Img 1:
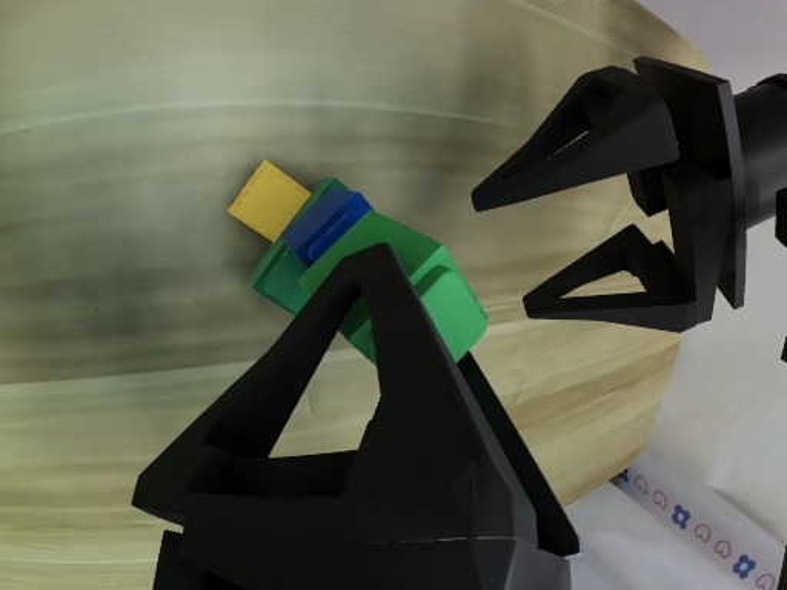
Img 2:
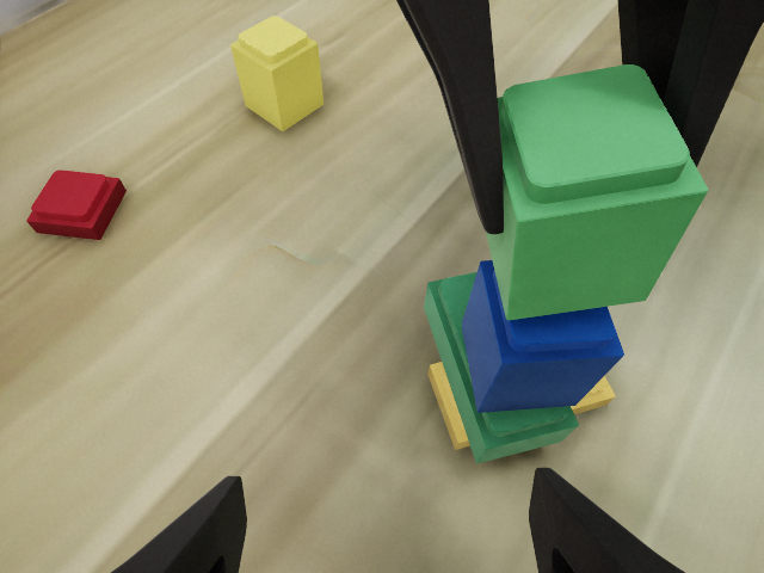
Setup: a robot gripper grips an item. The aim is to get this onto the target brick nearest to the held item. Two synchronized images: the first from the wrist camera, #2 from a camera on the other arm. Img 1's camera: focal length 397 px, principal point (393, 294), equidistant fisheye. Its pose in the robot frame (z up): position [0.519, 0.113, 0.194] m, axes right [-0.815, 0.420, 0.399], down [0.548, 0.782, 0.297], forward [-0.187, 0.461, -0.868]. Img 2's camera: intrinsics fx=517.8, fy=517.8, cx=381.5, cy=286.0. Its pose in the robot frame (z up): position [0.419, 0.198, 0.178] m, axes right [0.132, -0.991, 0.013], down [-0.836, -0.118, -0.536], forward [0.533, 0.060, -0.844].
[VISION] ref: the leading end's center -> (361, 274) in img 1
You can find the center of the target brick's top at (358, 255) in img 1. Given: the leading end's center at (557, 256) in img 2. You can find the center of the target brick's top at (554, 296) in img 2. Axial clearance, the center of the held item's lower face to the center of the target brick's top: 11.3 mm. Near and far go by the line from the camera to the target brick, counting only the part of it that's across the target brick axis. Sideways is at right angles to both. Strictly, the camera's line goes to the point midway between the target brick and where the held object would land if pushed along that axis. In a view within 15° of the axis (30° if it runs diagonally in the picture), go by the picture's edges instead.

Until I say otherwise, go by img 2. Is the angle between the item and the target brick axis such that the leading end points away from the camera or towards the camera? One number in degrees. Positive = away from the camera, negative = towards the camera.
+6
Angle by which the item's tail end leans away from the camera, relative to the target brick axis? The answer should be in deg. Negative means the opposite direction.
-6
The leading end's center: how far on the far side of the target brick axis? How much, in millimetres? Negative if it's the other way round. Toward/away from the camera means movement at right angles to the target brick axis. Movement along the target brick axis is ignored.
+3.1
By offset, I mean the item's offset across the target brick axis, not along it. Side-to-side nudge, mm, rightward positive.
3.8 mm
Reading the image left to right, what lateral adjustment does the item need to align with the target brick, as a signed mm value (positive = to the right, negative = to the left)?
+3.8 mm
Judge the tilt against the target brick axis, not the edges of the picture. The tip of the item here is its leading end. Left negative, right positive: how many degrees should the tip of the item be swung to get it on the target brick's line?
-7°
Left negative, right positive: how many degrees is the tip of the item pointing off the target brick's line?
7°
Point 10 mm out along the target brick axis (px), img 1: (368, 261)
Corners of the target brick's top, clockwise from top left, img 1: (306, 255), (362, 202), (406, 255), (355, 305)
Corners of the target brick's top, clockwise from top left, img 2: (493, 257), (589, 252), (620, 338), (514, 345)
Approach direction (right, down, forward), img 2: [-0.01, 0.54, 0.84]
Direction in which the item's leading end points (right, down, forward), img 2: [0.15, 0.51, 0.85]
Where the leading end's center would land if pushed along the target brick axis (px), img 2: (544, 281)
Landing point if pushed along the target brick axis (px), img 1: (351, 266)
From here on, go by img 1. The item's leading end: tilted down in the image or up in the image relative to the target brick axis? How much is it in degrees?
Up, 7 degrees
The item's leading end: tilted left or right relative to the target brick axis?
Left
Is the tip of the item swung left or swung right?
It's swung left.
